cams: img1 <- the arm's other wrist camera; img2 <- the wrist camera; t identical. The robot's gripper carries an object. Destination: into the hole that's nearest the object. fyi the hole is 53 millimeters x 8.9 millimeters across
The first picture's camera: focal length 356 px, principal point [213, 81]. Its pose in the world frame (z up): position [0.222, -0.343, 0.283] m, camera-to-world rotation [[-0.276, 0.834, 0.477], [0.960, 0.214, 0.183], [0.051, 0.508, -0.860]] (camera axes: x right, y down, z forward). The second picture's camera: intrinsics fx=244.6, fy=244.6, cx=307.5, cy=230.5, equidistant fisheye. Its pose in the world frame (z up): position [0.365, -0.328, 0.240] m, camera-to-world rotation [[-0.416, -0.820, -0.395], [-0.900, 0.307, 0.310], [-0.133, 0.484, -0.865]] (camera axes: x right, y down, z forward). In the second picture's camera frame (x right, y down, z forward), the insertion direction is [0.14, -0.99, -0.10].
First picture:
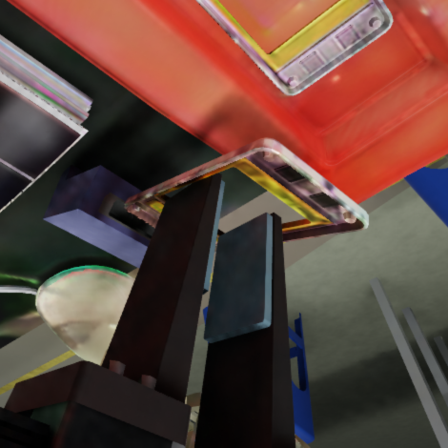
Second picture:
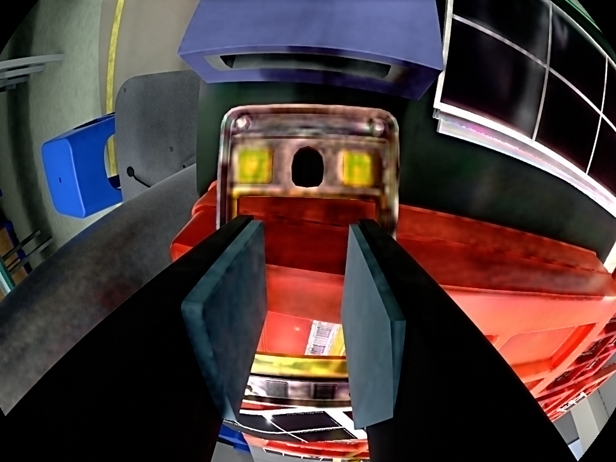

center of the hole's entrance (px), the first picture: [152, 230]
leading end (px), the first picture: [163, 227]
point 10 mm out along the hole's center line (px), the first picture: [164, 228]
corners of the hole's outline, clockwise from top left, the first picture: [115, 198], [191, 242], [186, 259], [108, 215]
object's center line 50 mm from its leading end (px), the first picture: [229, 209]
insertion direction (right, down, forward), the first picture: [-0.68, 0.35, 0.64]
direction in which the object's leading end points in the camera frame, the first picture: [-0.60, 0.42, 0.68]
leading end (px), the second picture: [309, 106]
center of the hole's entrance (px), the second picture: [302, 61]
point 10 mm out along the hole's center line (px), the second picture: [297, 88]
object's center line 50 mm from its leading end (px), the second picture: [303, 286]
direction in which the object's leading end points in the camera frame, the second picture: [0.03, -0.99, -0.10]
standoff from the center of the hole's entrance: 17 mm
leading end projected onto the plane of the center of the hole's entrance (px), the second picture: [317, 58]
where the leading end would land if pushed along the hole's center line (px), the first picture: [144, 230]
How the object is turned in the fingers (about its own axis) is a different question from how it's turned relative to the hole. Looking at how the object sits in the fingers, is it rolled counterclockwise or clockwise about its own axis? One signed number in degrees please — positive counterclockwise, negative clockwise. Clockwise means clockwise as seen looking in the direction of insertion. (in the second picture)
0
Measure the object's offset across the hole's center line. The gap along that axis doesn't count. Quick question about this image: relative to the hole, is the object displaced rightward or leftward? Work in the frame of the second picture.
It's displaced rightward.
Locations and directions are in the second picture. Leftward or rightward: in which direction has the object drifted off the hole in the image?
Rightward
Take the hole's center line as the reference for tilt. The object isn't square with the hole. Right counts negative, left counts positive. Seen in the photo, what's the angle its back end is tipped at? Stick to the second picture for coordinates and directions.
-6°
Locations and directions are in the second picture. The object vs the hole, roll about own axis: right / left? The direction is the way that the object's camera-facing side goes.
right
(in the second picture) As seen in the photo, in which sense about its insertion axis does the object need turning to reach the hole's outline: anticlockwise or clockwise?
anticlockwise
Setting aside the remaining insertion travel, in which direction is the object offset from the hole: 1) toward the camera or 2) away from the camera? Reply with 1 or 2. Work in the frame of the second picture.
1
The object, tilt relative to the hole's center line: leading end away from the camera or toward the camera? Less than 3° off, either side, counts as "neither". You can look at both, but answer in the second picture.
neither
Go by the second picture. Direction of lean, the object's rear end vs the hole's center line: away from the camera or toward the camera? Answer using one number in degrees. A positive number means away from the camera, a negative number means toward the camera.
-1
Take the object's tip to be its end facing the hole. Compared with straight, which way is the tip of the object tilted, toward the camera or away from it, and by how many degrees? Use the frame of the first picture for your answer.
Away from the camera, 5°
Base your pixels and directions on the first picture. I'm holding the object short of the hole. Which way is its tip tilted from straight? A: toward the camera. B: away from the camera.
B
